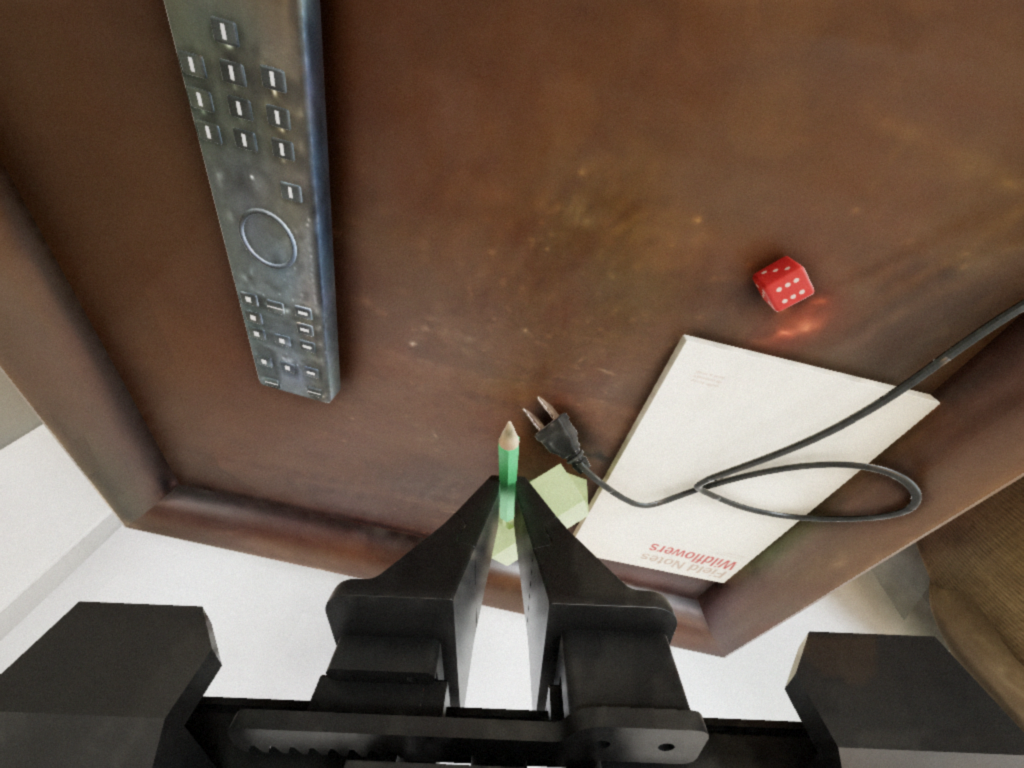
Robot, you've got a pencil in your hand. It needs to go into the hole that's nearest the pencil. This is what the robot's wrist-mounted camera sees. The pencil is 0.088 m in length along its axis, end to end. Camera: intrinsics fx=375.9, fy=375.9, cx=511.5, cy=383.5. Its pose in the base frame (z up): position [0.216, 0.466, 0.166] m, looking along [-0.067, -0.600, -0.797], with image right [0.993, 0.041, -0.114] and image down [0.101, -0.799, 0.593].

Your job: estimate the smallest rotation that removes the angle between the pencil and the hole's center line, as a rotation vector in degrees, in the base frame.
[6, -4, 13]
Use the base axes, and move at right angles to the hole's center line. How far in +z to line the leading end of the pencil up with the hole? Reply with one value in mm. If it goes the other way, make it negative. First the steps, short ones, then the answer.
Move right ≈ -1.9 mm, along [0.97, 0.26, -0.03]
Move down in the image ≈ 0.2 mm, along [0.12, -0.36, 0.93]
z: -1.9 × -0.03 + 0.2 × 0.93 = 0.2 mm
Final answer: 0.2
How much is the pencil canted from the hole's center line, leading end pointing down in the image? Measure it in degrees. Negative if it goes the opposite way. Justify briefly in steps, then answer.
Leading end at (506, 514)
50 mm back along its center line: (508, 472)
If it were straight, that would be at (475, 484)
The difference has a component of 10.6 px up in the image
At about 2.52 px/mm, that's 10.6 / 2.52 = 4.2 mm
Its tail end leans asin(4.2 / 50) = 5° that way, so its leading end points down in the image
Final answer: 5
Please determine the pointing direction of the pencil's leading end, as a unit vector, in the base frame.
[-0.01, -0.96, -0.28]
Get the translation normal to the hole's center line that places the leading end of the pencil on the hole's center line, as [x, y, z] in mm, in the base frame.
[-1.8, -0.6, 0.3]
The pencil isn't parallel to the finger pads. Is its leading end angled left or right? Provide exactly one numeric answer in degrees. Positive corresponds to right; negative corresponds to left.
0
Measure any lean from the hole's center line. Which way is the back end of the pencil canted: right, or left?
It's canted right.
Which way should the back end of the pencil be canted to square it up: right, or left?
It should be canted left.
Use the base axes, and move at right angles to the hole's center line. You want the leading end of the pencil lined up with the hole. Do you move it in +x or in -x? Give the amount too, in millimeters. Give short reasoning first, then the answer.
Move right ≈ -1.9 mm, along [0.97, 0.26, -0.03]
Move down in the image ≈ 0.2 mm, along [0.12, -0.36, 0.93]
x: -1.9 × 0.97 + 0.2 × 0.12 = -1.8 mm
Final answer: 1.8 mm -x
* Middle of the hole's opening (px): (509, 521)
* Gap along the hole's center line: 13.7 mm
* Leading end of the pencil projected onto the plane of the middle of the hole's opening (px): (513, 520)
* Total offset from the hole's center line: 1.9 mm
